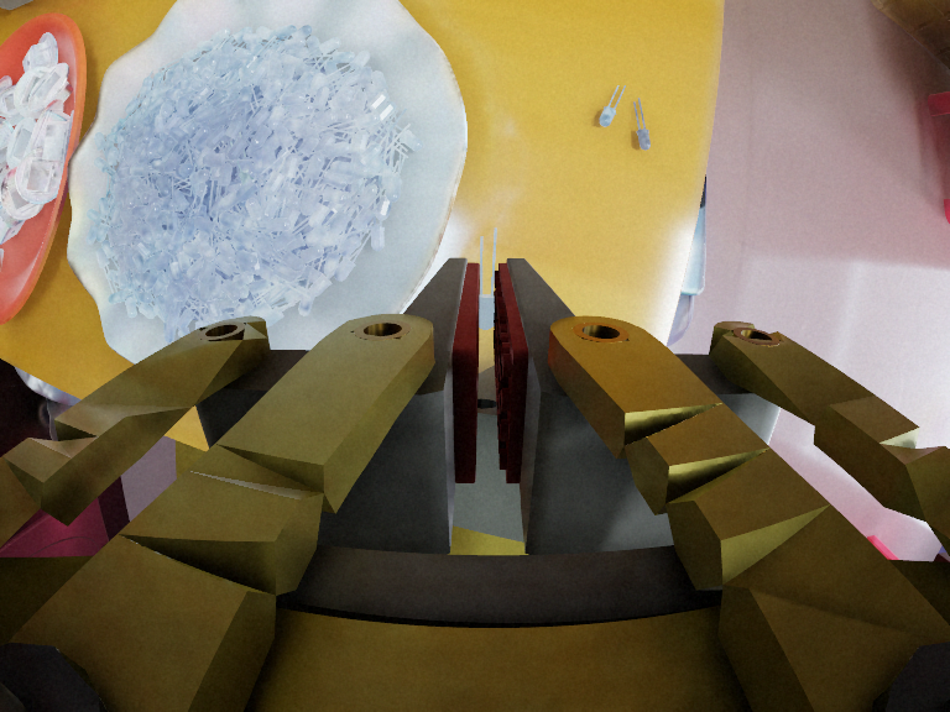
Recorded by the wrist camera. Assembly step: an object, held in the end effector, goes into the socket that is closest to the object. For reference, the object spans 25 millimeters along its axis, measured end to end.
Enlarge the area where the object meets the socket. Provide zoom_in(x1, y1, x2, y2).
zoom_in(340, 160, 680, 500)
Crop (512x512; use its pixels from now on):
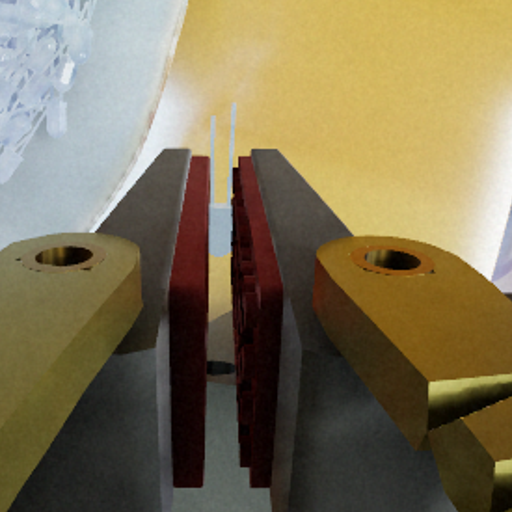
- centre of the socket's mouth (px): (213, 367)
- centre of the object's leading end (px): (218, 256)
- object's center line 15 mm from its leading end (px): (222, 166)
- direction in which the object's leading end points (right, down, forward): [-0.04, 0.96, 0.28]
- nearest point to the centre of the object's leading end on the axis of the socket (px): (216, 251)
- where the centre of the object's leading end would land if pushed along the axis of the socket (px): (215, 378)

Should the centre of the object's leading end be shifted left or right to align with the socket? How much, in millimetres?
0.4 mm left

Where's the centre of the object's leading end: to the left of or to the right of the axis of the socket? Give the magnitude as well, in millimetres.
0.4 mm right

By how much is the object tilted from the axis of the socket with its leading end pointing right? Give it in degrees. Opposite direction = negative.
-1

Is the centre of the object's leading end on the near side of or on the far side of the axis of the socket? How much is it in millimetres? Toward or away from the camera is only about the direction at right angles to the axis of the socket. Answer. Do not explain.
6.4 mm to the near side

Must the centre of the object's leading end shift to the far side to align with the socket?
yes

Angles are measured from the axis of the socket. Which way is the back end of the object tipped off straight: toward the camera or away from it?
The back end is tipped toward the camera.

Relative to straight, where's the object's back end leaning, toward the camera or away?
It's leaning toward the camera.
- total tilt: 6°
